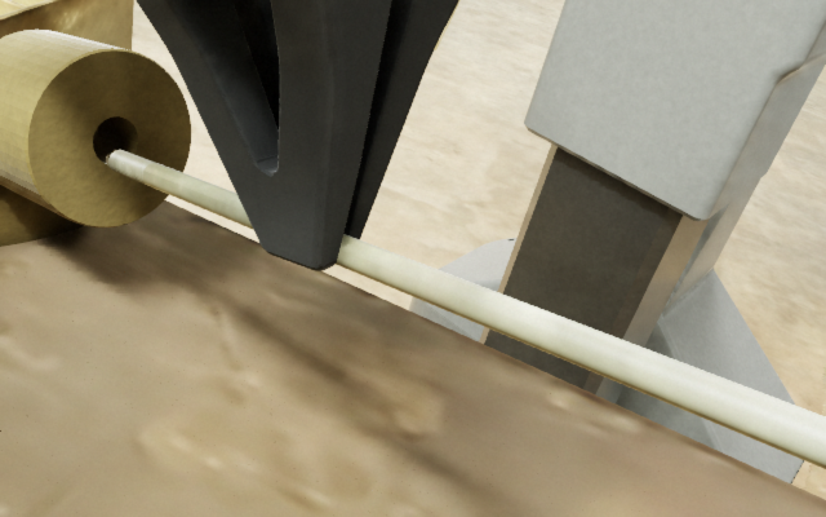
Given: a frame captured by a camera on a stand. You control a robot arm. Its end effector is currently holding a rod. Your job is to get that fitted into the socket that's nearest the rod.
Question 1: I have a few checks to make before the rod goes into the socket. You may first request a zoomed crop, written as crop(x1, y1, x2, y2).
crop(40, 100, 170, 230)
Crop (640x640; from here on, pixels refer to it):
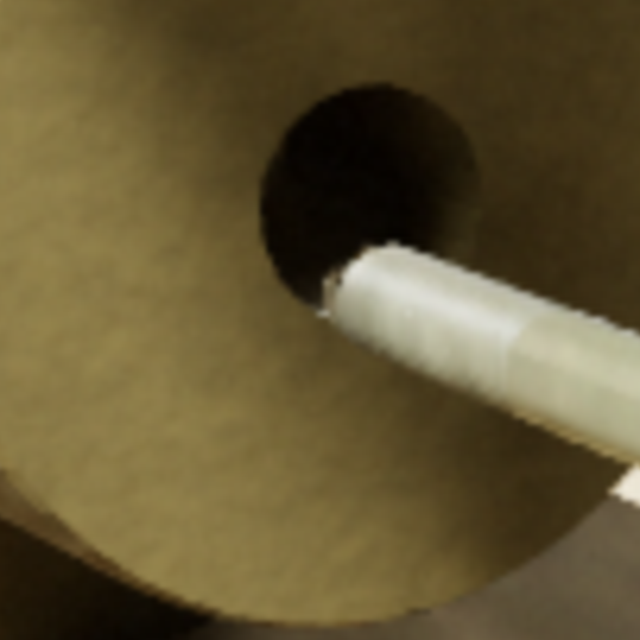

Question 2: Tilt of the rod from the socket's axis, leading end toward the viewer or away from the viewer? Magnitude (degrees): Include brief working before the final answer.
Leading end at [356, 288]
10 mm back along its center line: [479, 337]
If it were straight, that would be at [489, 341]
The difference has a component of 10.7 px toward the viewer
At about 21.88 px/mm, that's 10.7 / 21.88 = 0.5 mm
Its rear end leans asin(0.5 / 10) = 3° that way, so its leading end points away from the viewer
So: Away, 3°

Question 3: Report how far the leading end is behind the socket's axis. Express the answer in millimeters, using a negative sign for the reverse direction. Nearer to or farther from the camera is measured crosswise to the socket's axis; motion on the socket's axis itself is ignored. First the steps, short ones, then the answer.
Leading end at [356, 288], socket at [373, 204]
Gap along the axis ≈ 3.9 mm
Pushed straight in, it lands at [307, 268]
Its miss has a component of 37.8 px toward the viewer
Scale that way ≈ 21.5 px/mm
Offset = 37.8 / 21.5 = 1.8 mm
So: -1.8

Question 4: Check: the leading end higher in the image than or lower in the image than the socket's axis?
Lower
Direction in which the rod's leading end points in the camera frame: [-0.72, -0.27, 0.64]
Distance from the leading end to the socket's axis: 3.9 mm
